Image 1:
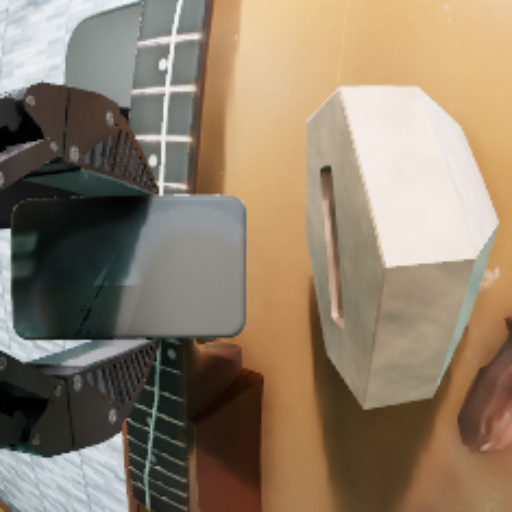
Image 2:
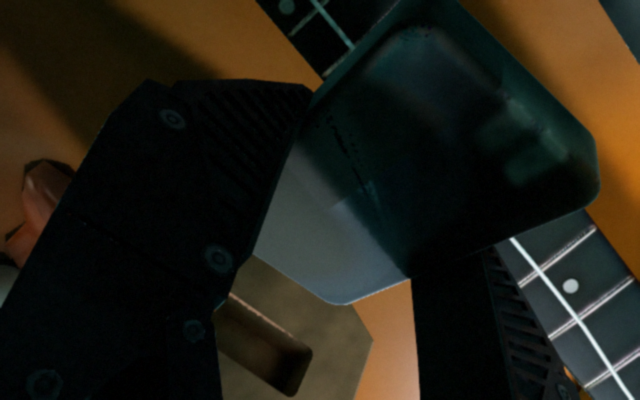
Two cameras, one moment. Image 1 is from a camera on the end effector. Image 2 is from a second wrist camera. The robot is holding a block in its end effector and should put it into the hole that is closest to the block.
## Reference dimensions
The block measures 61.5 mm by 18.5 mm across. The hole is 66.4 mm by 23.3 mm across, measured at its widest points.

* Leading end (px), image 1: [244, 266]
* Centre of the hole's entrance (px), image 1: [332, 246]
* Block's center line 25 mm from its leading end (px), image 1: [188, 266]
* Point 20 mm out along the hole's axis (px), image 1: [283, 251]
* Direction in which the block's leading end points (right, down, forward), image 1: [0.98, -0.01, 0.21]
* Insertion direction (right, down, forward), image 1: [0.98, -0.12, 0.13]
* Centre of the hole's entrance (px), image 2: [239, 330]
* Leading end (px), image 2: [281, 250]
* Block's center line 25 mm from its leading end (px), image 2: [317, 226]
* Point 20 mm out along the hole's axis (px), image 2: [257, 313]
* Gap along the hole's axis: 35.9 mm
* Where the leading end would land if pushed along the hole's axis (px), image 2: [246, 287]
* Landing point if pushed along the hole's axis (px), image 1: [324, 257]
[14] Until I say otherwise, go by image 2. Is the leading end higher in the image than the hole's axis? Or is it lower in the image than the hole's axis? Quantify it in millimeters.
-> 19.3 mm higher
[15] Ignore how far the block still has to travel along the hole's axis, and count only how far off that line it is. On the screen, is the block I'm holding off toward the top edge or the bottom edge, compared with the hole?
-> top
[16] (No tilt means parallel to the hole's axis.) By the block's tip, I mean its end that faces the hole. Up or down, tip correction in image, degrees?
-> Down 6.0°
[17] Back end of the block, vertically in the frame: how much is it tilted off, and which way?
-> 6.0°, down
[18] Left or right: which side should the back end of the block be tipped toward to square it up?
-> Left
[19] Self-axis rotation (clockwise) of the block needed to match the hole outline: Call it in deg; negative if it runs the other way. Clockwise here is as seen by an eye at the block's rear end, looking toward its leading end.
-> 7.0
